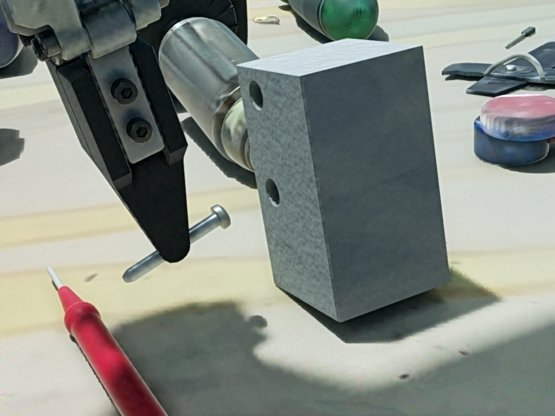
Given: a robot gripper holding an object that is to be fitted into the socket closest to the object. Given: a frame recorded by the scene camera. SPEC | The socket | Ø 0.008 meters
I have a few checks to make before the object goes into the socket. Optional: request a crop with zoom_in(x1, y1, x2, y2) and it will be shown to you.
zoom_in(140, 120, 350, 330)
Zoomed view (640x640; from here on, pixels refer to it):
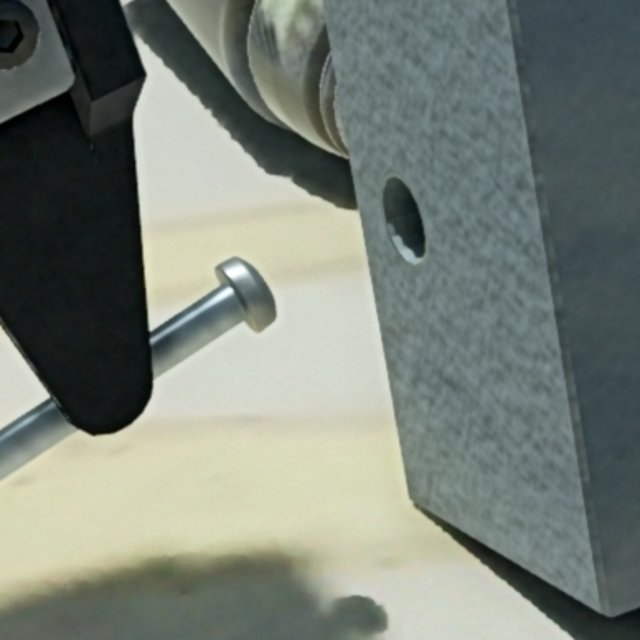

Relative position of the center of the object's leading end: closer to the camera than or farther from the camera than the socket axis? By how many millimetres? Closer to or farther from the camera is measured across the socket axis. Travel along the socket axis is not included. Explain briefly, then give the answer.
Leading end at (263, 282), socket at (404, 220)
Gap along the axis ≈ 15.3 mm
Pushed straight in, it lands at (417, 236)
Its miss has a component of 8.7 px closer to the camera
Scale that way ≈ 4.38 px/mm
Offset = 8.7 / 4.38 = 2.0 mm
Final answer: Closer, 2.0 mm

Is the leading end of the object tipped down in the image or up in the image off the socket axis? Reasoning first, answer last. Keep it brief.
Leading end at (263, 282)
20 mm back along its center line: (69, 409)
If it were straight, that would be at (49, 347)
The difference has a component of 66.0 px down in the image
At about 11.82 px/mm, that's 66.0 / 11.82 = 5.6 mm
Its tail end leans asin(5.6 / 20) = 16° that way, so its leading end points up in the image
Final answer: Up

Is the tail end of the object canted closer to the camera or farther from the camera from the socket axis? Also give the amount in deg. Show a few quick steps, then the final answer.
If it were straight, the object would be seen about 70° from end-on
It's seen about 80° from end-on
Its tail end leans 80 - 70 = 10° farther from the camera, so its leading end points closer to the camera
Final answer: Farther, 10 deg
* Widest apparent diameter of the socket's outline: 90 px
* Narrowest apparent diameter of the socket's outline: 35 px
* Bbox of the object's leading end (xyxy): [240, 249, 285, 316]
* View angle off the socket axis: 67 deg
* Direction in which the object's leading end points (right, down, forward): [0.82, -0.54, 0.21]
